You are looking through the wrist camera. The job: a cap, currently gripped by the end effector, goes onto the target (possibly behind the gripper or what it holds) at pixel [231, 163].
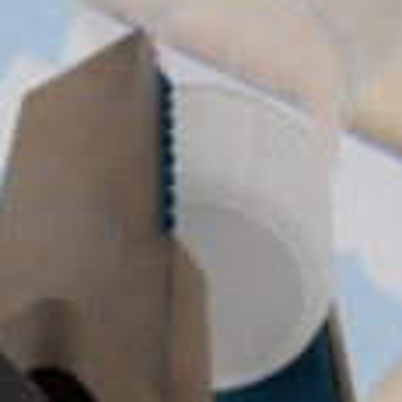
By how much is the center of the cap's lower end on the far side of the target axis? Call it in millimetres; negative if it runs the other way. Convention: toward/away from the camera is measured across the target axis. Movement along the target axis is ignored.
0.4
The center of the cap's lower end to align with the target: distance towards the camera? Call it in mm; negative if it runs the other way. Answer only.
0.4
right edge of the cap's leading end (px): x=325, y=195
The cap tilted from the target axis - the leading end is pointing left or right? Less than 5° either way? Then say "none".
none
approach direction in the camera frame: [0.05, -0.63, 0.78]
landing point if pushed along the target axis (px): x=201, y=163
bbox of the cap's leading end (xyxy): [74, 76, 325, 282]
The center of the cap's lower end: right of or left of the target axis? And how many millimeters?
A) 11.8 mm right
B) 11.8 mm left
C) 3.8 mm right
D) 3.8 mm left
D
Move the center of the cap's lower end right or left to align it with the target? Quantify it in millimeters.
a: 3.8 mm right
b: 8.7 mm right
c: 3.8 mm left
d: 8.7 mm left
a
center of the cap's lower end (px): x=200, y=184
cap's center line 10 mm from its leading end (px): x=195, y=232
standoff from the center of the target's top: 4.3 mm
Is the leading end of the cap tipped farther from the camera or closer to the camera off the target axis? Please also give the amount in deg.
farther, 5.0°
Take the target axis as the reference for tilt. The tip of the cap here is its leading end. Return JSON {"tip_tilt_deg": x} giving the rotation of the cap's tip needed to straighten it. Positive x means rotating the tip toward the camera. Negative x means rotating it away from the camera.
{"tip_tilt_deg": 5.0}
